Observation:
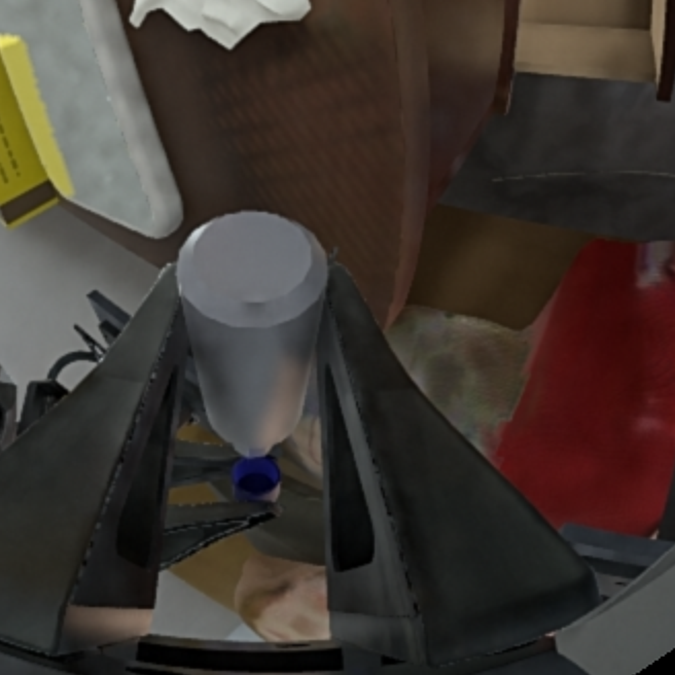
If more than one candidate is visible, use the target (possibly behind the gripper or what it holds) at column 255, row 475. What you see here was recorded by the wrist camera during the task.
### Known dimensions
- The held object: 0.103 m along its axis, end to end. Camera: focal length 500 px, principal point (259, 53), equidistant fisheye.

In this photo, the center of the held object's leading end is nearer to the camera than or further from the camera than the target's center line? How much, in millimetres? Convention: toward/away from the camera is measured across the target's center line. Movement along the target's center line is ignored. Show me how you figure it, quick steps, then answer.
Leading end at (253, 439), target at (255, 475)
Gap along the axis ≈ 26.6 mm
Pushed straight in, it lands at (253, 464)
Its miss has a component of 10.3 px further from the camera
Scale that way ≈ 2.35 px/mm
Offset = 10.3 / 2.35 = 4.4 mm
Answer: Further, 4.4 mm

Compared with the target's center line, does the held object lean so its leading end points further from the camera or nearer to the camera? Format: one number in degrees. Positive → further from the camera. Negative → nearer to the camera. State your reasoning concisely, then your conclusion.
If it were straight, the held object would be seen about 22° from end-on
It's seen about 18° from end-on
Its rear end leans 22 - 18 = 4° nearer to the camera, so its leading end points further from the camera
Answer: +4

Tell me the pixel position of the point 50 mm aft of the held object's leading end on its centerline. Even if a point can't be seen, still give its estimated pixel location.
(251, 381)

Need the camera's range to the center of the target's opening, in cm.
20.1 cm

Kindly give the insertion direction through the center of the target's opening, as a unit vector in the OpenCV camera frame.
[-0.01, 0.92, 0.40]

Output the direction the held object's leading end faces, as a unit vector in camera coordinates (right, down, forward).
[0.00, 0.88, 0.47]

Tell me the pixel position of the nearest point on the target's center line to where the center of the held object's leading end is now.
(256, 451)
